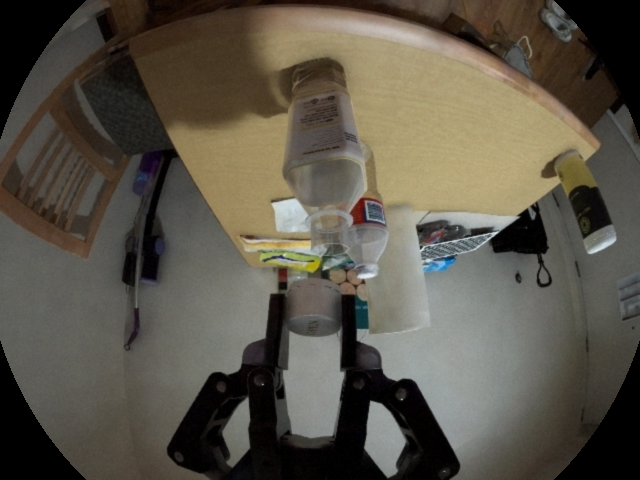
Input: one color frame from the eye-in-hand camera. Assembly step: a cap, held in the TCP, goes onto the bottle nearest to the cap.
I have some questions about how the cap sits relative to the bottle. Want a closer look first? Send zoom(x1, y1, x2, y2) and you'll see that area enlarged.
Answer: zoom(240, 210, 410, 380)
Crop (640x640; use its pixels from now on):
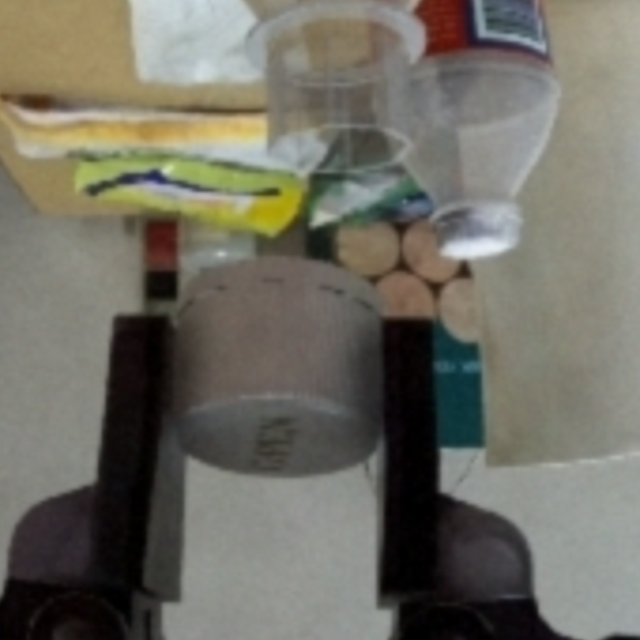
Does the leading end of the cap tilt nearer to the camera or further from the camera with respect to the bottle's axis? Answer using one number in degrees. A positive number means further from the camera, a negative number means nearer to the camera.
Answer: 20.4
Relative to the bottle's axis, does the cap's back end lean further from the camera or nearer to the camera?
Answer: Nearer
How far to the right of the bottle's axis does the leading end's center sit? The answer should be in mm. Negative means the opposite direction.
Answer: -10.2
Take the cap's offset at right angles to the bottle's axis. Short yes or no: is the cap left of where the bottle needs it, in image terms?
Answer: Yes
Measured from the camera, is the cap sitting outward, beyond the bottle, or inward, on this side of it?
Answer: Inward
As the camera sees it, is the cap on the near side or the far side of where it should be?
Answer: the near side
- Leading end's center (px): x=282, y=312
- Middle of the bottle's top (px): x=341, y=150
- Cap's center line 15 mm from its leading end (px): x=276, y=404
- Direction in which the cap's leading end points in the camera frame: [0.04, -0.73, 0.68]
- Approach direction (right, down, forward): [-0.03, -0.92, 0.38]
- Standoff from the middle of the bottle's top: 29.6 mm
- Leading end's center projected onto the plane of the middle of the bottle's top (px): x=278, y=127
